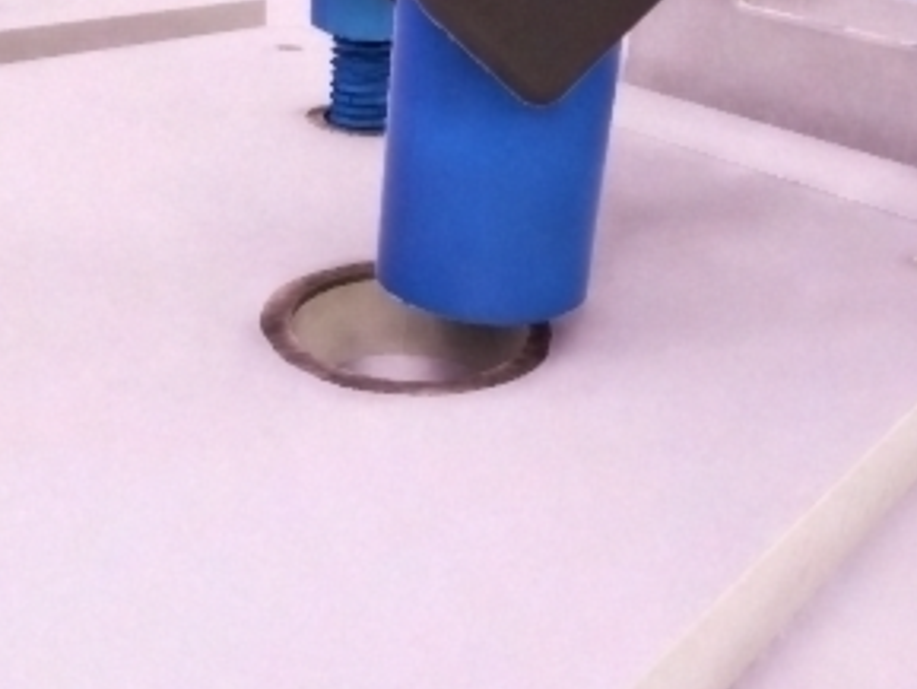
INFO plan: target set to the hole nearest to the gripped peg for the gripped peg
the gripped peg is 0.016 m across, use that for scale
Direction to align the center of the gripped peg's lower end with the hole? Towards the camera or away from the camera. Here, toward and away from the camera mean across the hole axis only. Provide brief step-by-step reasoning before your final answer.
Bottom at (481, 283), hole at (410, 321)
Gap along the axis ≈ 2.9 mm
Pushed straight in, it lands at (478, 318)
Its miss has a component of 7.3 px away from the camera
Scale that way ≈ 6.1 px/mm
Offset = 7.3 / 6.1 = 1.2 mm
So: Towards
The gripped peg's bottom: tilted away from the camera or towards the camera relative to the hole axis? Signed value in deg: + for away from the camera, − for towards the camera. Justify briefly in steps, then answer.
Bottom at (481, 283)
10 mm back along its center line: (495, 156)
If it were straight, that would be at (492, 158)
The difference has a component of 2.6 px away from the camera
At about 4.57 px/mm, that's 2.6 / 4.57 = 0.6 mm
Its tail end leans asin(0.6 / 10) = 3° that way, so its bottom points towards the camera
So: -3
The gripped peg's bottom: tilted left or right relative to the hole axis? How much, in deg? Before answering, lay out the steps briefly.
Bottom at (481, 283)
10 mm back along its center line: (495, 156)
If it were straight, that would be at (492, 158)
The difference has a component of 3.5 px right
At about 13.83 px/mm, that's 3.5 / 13.83 = 0.3 mm
Its tail end leans asin(0.3 / 10) = 2° that way, so its bottom points left
So: 2° left
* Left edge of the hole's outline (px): (289, 313)
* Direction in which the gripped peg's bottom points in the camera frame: [-0.12, 0.94, 0.31]
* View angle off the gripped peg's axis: 68°
